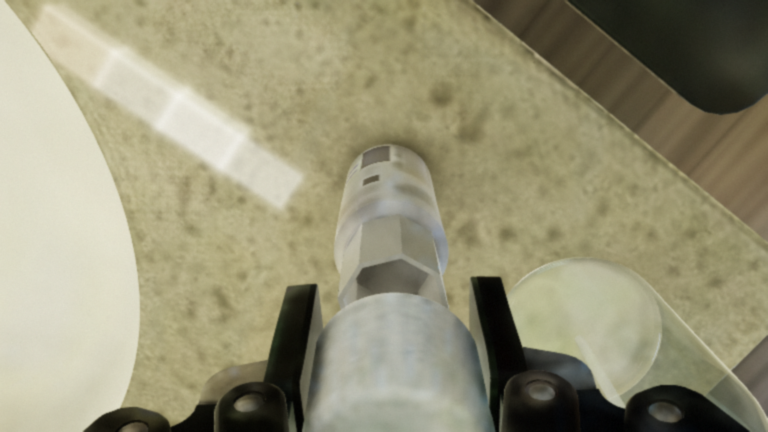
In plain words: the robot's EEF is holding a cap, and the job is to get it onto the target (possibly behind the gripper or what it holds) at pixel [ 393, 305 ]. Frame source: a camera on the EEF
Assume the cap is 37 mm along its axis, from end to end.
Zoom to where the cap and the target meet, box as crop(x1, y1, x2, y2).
crop(310, 122, 620, 432)
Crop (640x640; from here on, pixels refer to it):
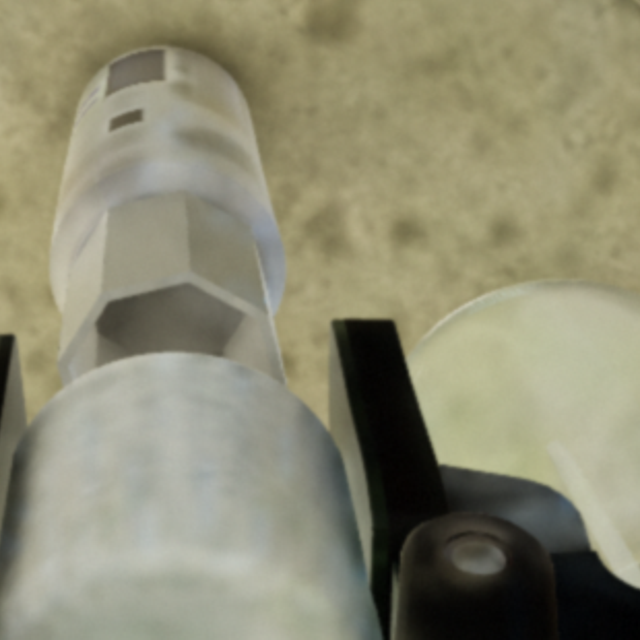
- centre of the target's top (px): (172, 378)
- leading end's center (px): (177, 492)
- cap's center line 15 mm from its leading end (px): (177, 576)
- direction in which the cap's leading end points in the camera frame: [0.02, -0.34, 0.94]
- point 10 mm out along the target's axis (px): (174, 414)
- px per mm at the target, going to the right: 7.7
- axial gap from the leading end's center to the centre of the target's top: 35.0 mm
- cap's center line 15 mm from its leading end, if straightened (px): (180, 573)
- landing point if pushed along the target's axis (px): (172, 350)

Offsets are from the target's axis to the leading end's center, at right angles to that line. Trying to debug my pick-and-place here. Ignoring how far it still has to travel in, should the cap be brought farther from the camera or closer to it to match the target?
Farther

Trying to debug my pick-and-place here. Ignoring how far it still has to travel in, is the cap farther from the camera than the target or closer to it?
Closer

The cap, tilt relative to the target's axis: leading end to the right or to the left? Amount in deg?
1.2 deg right

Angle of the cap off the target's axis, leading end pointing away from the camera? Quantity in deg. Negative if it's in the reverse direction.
-1.1

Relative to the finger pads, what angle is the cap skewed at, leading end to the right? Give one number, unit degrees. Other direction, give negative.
0.8
